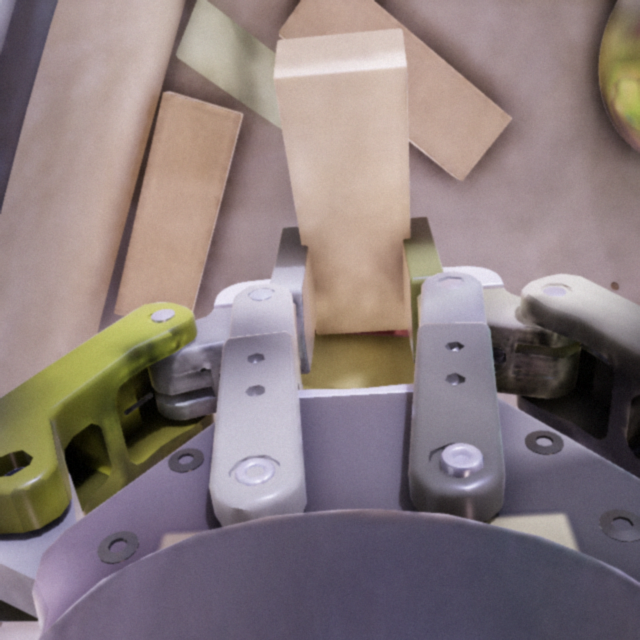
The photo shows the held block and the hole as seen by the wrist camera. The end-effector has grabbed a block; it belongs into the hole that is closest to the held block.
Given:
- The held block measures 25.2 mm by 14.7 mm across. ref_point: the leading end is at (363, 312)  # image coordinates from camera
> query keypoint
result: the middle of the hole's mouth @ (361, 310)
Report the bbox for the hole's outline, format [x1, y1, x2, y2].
[314, 287, 410, 335]
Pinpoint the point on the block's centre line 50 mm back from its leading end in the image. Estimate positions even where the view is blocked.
(349, 159)
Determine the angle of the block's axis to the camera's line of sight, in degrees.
42°
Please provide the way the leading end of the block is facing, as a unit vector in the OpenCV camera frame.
[0.11, 0.66, 0.74]
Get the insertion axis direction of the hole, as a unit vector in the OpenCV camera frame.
[-0.09, 0.63, 0.77]
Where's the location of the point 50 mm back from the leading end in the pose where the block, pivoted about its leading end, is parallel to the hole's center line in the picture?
(395, 165)
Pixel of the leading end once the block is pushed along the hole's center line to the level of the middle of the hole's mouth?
(362, 318)
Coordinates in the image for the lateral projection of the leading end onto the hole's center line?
(363, 304)
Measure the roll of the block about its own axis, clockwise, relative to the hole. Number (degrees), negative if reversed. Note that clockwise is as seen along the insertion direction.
+1
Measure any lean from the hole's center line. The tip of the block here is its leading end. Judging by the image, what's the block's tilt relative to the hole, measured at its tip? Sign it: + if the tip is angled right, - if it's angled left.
12°
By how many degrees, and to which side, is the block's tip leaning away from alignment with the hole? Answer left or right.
12 degrees, right
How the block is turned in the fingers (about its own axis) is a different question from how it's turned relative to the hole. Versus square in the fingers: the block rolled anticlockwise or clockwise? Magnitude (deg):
Clockwise, 1°
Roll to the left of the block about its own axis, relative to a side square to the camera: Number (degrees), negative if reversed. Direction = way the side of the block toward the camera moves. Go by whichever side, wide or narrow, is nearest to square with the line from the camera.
+2
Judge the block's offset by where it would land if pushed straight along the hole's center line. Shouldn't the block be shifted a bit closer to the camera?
No
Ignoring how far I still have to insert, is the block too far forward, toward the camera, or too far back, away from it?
It's too far forward.
